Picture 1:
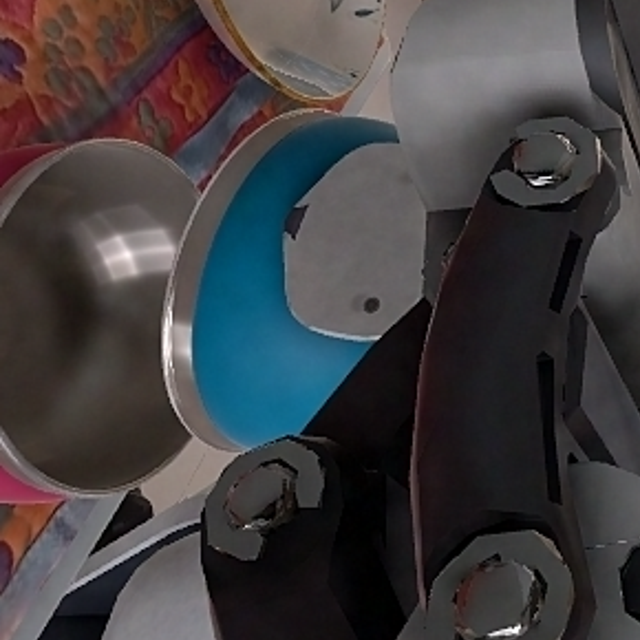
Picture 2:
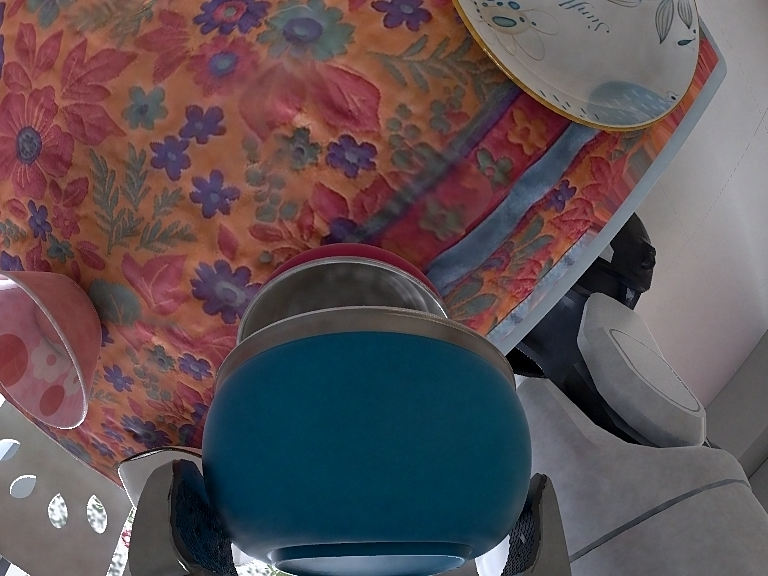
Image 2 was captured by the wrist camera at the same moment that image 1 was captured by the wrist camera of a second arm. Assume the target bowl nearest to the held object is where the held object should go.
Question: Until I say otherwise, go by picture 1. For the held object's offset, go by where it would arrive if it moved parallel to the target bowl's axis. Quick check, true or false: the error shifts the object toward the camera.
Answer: False
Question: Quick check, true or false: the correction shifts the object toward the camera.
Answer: True
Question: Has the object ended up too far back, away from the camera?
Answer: Yes
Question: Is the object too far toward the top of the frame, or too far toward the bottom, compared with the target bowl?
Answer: Too far toward the top
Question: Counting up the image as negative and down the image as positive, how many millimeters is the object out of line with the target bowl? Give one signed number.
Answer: -7 mm
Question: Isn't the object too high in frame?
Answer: Yes
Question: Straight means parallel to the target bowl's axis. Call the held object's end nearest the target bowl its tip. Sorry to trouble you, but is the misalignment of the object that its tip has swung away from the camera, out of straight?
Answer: Yes
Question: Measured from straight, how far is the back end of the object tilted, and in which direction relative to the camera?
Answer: 3°, toward the camera
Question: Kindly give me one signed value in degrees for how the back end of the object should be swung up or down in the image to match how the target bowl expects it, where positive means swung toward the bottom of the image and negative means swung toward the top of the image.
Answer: -14°
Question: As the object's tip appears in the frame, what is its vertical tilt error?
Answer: Tip tilted up
